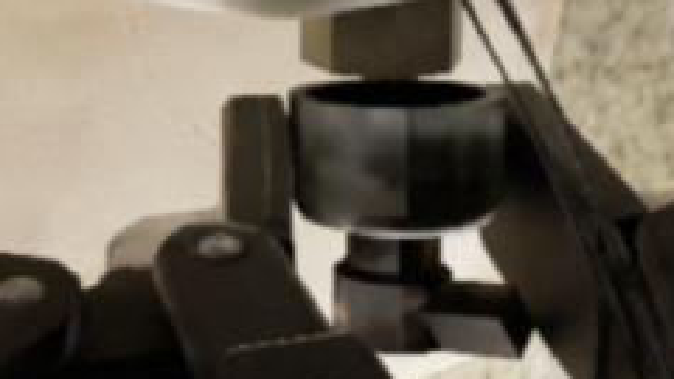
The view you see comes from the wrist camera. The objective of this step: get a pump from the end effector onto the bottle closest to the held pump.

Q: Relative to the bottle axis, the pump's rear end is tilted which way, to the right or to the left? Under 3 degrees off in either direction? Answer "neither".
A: neither
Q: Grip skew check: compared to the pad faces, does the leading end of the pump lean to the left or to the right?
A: Right
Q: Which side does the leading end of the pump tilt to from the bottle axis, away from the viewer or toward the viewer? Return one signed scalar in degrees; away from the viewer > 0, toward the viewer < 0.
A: 5
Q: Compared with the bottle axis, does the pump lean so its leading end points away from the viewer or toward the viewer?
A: Away
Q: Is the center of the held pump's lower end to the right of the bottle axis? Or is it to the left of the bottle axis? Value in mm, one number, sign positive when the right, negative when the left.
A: 1.8
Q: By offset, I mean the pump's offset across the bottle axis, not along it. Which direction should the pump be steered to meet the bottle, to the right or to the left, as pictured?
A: It should be steered to the left.
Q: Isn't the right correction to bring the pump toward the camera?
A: No
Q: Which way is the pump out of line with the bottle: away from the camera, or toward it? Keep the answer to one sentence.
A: It is out of line toward the camera.
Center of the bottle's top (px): [380, 59]
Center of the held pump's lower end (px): [394, 88]
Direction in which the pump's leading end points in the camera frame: [0.00, -1.00, -0.08]
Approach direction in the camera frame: [-0.01, -0.99, -0.16]
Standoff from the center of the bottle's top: 2.1 mm
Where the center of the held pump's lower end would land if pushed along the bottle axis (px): [395, 71]
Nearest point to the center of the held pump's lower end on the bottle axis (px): [380, 75]
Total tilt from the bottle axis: 5 degrees
